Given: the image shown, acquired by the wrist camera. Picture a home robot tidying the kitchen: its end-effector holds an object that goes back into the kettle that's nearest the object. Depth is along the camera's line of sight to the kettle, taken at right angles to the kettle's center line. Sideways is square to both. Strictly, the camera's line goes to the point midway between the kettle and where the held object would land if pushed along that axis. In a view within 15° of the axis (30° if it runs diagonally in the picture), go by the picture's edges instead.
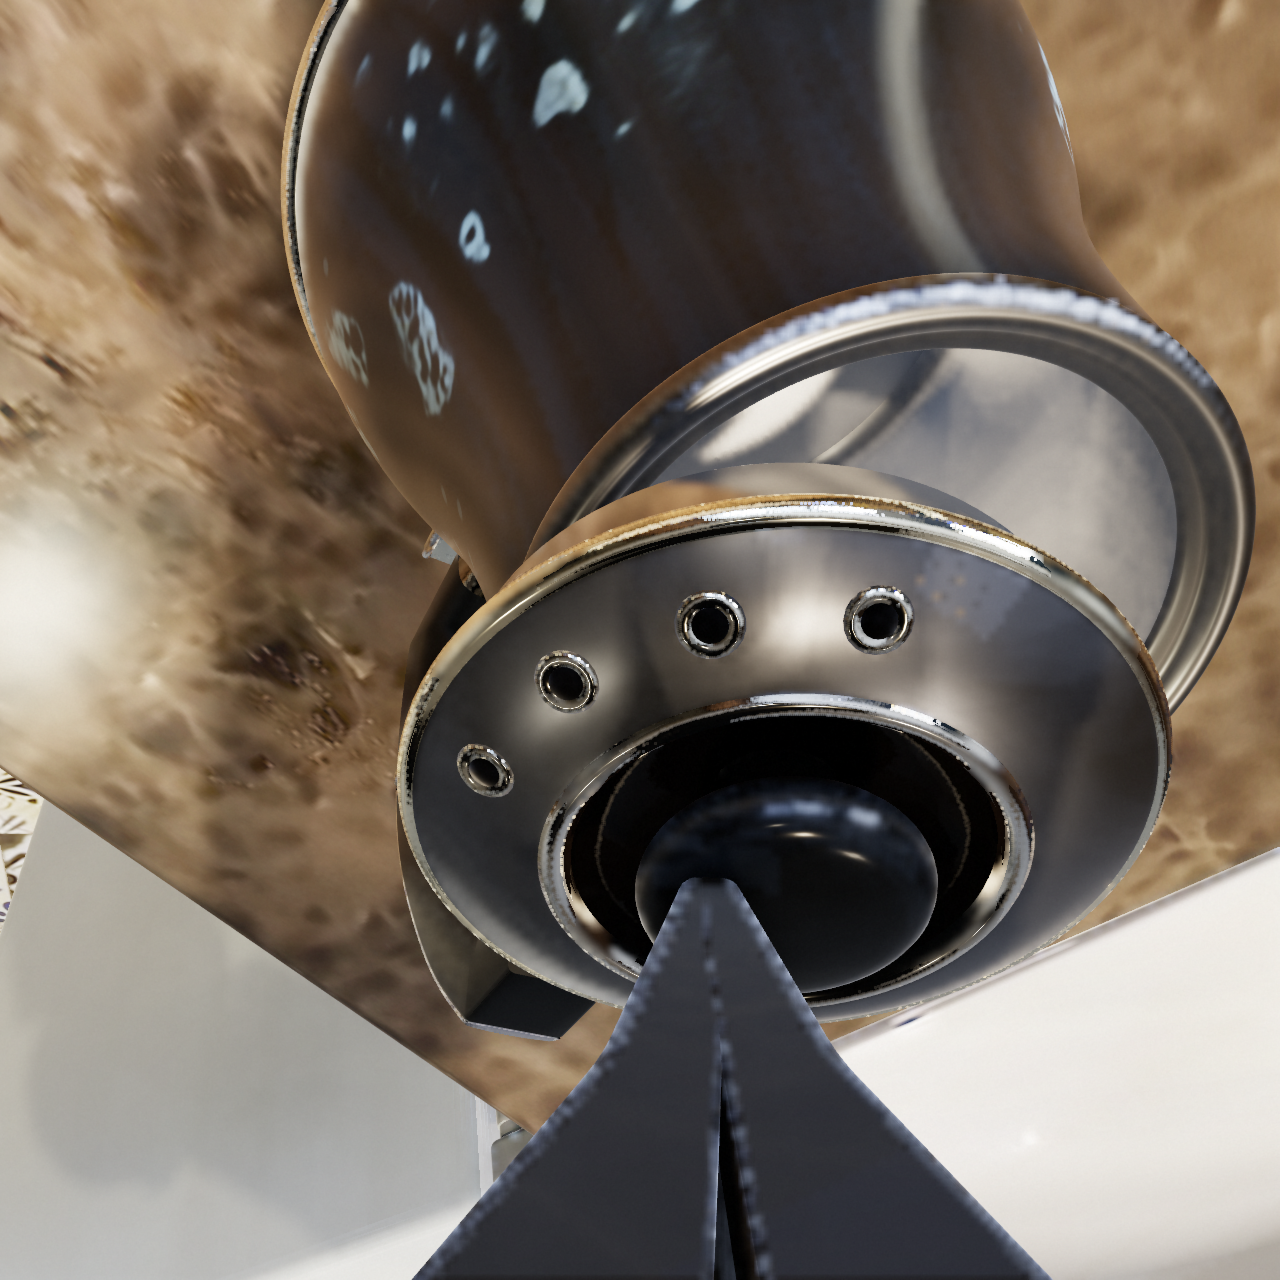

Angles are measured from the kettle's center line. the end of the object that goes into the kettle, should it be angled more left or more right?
left
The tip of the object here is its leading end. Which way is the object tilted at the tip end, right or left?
Right
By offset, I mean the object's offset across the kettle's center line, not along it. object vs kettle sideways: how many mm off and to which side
16.1 mm, left
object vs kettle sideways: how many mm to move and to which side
16.1 mm, right
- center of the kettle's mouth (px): [891, 659]
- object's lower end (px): [766, 720]
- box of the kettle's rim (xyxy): [541, 326, 1231, 883]
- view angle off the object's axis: 45°
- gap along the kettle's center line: 6.7 mm
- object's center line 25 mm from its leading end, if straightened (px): [830, 894]
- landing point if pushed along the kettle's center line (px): [753, 682]
